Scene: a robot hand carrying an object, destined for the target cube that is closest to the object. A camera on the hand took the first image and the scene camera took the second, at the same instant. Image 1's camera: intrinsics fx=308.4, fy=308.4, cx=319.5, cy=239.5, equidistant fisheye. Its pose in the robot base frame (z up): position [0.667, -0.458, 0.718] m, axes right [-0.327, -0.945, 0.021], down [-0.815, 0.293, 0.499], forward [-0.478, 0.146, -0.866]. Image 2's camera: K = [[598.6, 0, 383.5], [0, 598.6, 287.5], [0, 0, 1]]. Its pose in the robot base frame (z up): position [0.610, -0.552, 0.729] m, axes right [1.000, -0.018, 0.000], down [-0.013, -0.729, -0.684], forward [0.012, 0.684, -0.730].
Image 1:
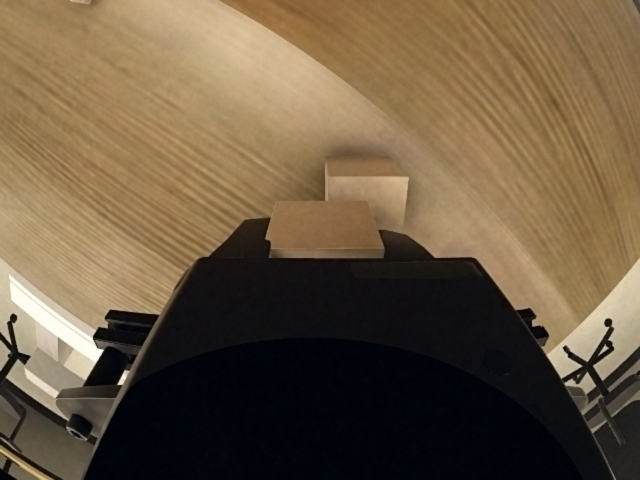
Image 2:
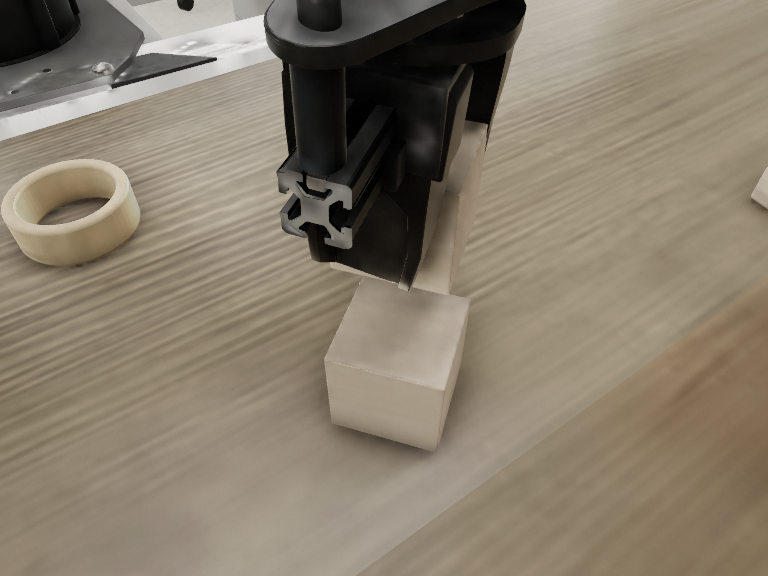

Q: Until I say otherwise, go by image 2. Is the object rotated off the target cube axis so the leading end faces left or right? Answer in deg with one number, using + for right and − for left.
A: 0

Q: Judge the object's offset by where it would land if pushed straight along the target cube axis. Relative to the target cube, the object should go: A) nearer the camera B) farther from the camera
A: A

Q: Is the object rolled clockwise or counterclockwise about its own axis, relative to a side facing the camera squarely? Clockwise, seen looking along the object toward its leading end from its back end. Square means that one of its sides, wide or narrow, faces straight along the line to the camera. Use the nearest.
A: Clockwise

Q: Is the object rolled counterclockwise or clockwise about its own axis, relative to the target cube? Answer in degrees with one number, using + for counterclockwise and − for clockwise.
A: -1

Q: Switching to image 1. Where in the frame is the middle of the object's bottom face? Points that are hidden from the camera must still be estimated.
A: (321, 240)

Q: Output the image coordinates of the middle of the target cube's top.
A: (367, 213)

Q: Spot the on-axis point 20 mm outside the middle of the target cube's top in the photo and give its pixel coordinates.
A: (377, 241)

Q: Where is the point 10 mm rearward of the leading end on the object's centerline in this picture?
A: (321, 256)

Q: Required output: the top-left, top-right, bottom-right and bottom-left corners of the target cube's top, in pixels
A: (327, 176), (409, 176), (401, 247), (327, 248)

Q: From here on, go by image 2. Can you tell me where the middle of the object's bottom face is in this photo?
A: (405, 242)

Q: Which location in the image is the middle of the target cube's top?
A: (400, 327)

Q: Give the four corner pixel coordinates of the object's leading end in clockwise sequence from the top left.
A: (370, 197), (475, 218), (448, 296), (330, 268)

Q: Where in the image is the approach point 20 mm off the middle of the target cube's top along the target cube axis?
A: (402, 268)

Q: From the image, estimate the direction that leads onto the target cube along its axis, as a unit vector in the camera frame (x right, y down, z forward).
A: [0.00, 0.68, 0.73]

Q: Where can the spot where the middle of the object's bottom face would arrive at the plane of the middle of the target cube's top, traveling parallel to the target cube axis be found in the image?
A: (404, 275)

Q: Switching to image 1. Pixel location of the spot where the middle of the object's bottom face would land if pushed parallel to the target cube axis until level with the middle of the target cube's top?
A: (320, 224)
